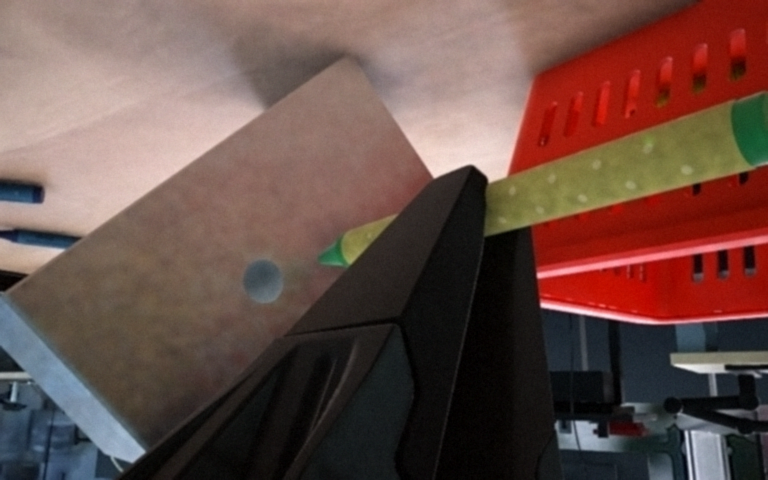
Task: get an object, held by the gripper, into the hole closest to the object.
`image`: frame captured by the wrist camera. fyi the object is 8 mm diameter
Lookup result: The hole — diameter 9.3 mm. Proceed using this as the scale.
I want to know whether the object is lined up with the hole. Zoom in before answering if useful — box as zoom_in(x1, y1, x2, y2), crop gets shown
zoom_in(200, 160, 420, 380)
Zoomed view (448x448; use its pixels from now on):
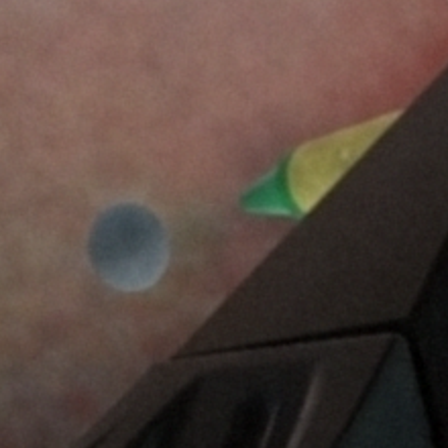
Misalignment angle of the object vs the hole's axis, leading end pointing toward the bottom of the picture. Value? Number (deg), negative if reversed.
0
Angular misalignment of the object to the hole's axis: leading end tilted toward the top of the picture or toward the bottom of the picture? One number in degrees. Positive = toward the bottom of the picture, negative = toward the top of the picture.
0
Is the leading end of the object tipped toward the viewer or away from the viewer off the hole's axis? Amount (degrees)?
1° toward
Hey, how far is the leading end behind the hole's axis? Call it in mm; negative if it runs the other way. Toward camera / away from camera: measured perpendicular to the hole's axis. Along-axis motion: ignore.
13
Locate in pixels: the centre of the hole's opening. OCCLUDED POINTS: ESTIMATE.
(129, 246)
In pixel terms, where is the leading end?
(246, 202)
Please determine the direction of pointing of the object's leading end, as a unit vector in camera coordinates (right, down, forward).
[-0.61, 0.18, 0.77]
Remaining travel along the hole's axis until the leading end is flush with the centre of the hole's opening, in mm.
4 mm
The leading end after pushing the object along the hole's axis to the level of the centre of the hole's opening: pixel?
(229, 207)
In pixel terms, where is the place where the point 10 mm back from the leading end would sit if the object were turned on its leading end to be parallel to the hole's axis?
(297, 186)
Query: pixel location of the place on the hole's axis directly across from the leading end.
(145, 242)
